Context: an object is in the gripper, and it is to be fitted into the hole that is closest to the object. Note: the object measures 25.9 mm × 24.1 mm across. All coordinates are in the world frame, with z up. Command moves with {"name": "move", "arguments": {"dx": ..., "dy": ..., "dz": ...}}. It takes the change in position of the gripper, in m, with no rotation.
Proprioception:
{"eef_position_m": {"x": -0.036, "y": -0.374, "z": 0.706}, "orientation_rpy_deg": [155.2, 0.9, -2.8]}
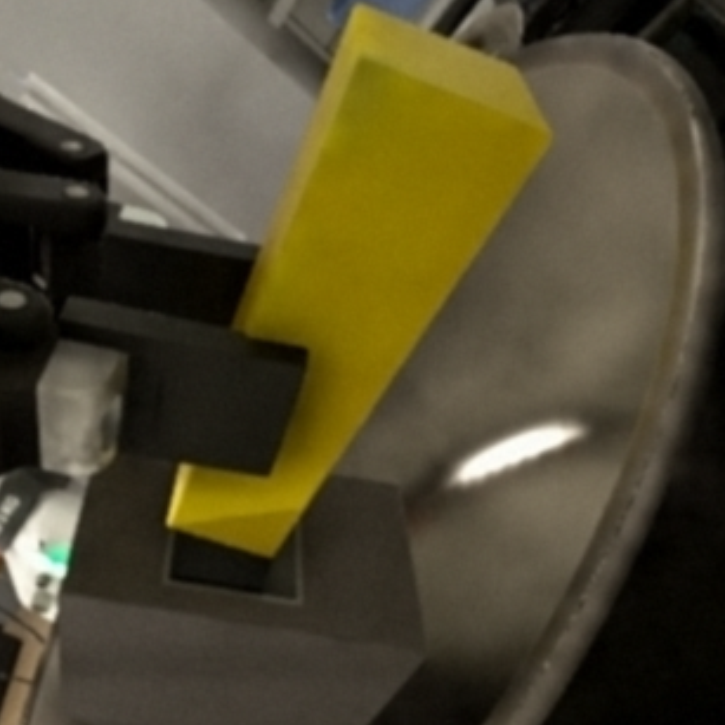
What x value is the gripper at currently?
-0.036 m
